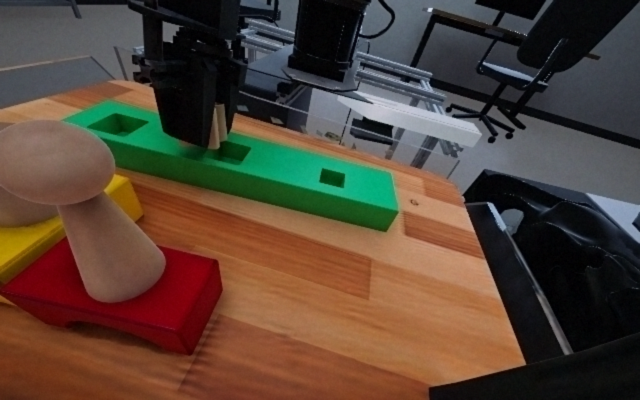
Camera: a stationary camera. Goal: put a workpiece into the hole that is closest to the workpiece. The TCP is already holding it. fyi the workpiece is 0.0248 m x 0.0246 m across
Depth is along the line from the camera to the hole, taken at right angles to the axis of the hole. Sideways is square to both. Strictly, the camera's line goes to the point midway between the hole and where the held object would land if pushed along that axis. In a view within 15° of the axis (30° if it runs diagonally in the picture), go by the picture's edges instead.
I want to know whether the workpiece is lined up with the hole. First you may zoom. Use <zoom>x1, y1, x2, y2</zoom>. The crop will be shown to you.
<zoom>90, 40, 260, 210</zoom>
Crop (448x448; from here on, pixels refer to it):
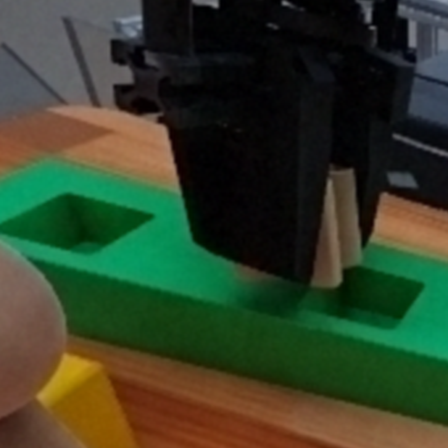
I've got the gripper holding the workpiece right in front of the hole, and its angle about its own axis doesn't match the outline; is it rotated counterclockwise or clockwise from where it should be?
It's rotated 8° counterclockwise from where it should be.
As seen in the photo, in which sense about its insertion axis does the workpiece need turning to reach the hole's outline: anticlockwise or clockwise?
clockwise
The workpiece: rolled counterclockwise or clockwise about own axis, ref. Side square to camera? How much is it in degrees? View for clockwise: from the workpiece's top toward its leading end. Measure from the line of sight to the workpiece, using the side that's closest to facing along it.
Clockwise, 22 degrees
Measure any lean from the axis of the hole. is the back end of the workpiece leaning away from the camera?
yes
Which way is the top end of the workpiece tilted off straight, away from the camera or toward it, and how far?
Away from the camera, 12 degrees
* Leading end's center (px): (302, 269)
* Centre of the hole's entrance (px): (364, 294)
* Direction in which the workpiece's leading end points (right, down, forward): [-0.13, 0.84, 0.52]
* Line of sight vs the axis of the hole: 57 degrees
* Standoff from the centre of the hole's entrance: 5 mm
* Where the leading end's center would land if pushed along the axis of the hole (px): (305, 285)
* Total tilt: 12 degrees
